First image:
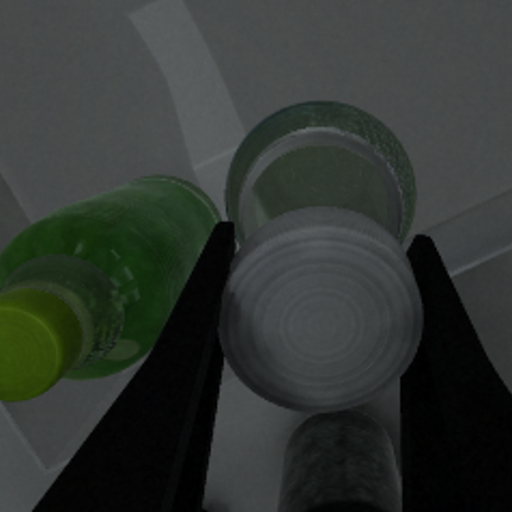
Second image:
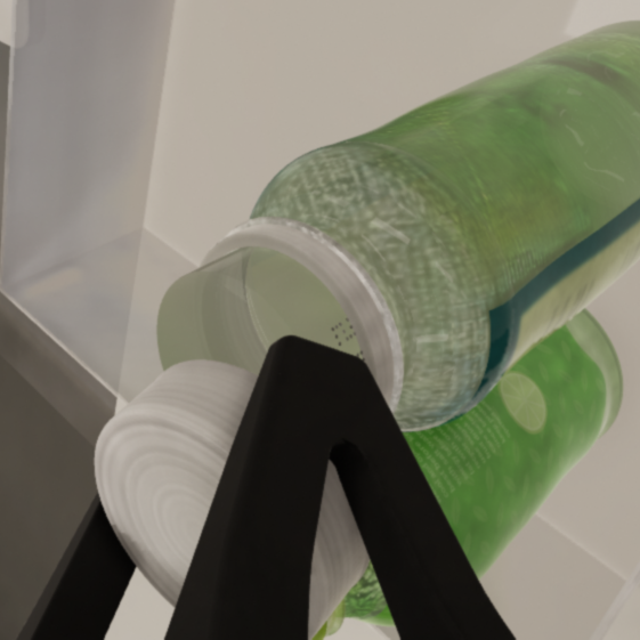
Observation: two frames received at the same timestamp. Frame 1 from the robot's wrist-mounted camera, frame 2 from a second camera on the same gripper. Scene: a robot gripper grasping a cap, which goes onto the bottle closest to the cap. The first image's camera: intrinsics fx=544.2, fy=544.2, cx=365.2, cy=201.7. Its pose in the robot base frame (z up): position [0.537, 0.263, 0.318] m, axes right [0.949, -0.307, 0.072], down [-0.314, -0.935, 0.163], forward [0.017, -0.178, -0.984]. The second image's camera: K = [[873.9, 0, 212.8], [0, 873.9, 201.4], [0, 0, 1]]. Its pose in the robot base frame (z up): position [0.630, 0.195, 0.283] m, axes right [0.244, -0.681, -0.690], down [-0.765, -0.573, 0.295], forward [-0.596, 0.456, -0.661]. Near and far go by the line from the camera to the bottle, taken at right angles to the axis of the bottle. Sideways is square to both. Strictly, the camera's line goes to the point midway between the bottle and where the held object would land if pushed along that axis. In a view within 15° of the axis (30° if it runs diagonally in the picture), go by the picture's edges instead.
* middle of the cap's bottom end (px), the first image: (321, 296)
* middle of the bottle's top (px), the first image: (321, 223)
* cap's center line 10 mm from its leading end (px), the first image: (322, 320)
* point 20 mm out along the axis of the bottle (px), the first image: (321, 244)
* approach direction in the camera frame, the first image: [-0.07, -0.16, 0.98]
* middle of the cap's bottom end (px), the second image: (250, 479)
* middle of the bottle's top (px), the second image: (231, 374)
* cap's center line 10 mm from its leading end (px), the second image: (208, 523)
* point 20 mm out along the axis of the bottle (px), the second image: (136, 434)
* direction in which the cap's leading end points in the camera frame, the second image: [0.61, -0.38, 0.70]
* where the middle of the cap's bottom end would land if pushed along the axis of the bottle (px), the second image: (285, 452)
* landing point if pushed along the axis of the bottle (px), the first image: (321, 284)
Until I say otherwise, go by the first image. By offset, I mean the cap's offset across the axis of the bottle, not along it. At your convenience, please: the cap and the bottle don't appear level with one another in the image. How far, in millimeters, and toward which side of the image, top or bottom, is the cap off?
Toward the bottom, 14.3 mm
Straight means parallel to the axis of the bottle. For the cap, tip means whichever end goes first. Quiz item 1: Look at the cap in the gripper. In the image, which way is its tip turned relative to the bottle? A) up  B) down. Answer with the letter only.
A
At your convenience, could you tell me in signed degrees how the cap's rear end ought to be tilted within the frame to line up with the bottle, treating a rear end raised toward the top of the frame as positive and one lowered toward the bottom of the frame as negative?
+7.3°
